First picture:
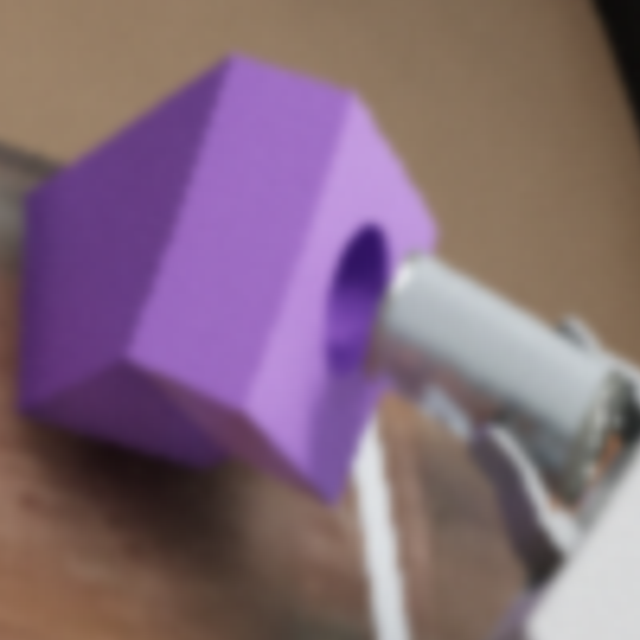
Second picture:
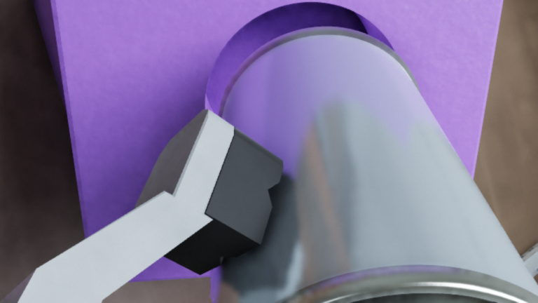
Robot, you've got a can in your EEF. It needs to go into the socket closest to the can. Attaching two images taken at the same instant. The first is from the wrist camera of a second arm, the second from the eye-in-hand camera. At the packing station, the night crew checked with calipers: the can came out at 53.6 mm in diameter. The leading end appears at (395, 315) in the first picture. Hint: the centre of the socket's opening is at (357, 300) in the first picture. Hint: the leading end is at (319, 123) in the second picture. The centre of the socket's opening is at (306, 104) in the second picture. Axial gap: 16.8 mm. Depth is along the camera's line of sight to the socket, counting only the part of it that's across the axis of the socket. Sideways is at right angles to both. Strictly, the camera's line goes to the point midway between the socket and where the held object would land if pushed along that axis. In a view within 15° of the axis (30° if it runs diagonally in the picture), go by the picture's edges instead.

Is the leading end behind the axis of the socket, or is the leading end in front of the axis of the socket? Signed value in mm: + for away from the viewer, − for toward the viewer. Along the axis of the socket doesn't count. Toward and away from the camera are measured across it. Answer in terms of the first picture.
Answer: -0.5
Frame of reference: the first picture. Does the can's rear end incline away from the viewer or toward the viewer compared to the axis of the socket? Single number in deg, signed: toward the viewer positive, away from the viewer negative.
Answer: -5
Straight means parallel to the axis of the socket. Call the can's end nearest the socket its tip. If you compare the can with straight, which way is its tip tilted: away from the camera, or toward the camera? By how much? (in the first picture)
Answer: Toward the camera, 5 degrees
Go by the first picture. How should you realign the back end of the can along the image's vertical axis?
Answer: Tilt it up
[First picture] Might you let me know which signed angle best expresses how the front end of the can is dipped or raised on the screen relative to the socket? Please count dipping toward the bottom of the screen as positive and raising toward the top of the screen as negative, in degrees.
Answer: -6°
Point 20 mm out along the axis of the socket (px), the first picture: (402, 320)
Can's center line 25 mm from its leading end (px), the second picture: (332, 175)
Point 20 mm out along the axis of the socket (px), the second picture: (319, 130)
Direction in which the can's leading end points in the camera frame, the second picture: [-0.04, -0.51, 0.86]
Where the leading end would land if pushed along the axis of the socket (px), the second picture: (308, 102)
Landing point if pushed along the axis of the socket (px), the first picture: (357, 298)
